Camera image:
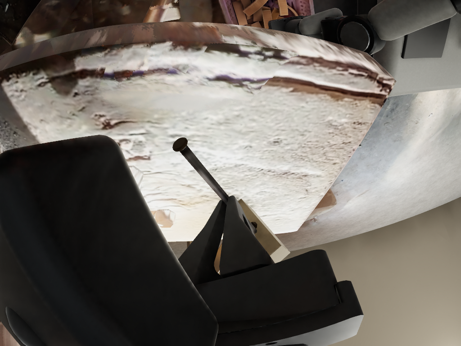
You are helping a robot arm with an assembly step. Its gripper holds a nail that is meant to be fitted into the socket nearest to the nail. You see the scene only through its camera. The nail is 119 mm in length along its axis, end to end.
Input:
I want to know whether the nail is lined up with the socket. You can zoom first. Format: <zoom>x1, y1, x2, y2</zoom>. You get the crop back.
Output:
<zoom>210, 180, 310, 280</zoom>
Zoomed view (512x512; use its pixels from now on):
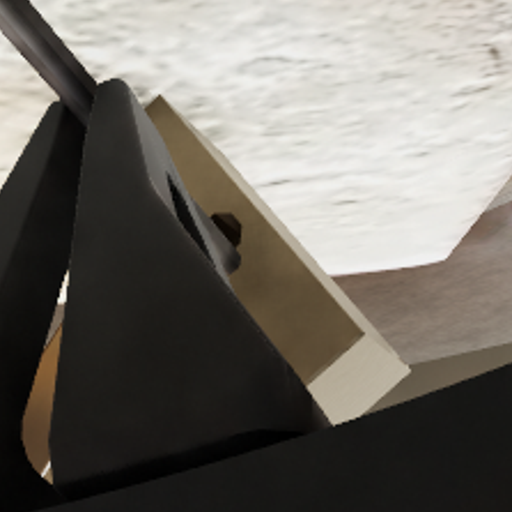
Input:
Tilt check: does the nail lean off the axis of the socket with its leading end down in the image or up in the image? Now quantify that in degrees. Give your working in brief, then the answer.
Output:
Leading end at (228, 262)
50 mm back along its center line: (115, 133)
If it were straight, that would be at (92, 160)
The difference has a component of 22.9 px up in the image
At about 6.5 px/mm, that's 22.9 / 6.5 = 3.5 mm
Its back end leans asin(3.5 / 50) = 4° that way, so its leading end points down in the image
Final answer: 4° down
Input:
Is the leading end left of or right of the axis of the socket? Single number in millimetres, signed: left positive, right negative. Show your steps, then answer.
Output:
Leading end at (228, 262), socket at (219, 234)
Gap along the axis ≈ 4.2 mm
Pushed straight in, it lands at (236, 268)
Its miss has a component of 15.5 px right
Scale that way ≈ 5.25 px/mm
Offset = 15.5 / 5.25 = 3.0 mm
Final answer: -3.0
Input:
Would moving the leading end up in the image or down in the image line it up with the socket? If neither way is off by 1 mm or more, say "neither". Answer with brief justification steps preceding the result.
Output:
Leading end at (228, 262), socket at (219, 234)
Gap along the axis ≈ 4.2 mm
Pushed straight in, it lands at (236, 268)
Its miss has a component of 36.8 px down in the image
Scale that way ≈ 5.24 px/mm
Offset = 36.8 / 5.24 = 7.0 mm
Final answer: up
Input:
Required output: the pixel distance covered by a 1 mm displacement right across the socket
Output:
5.2
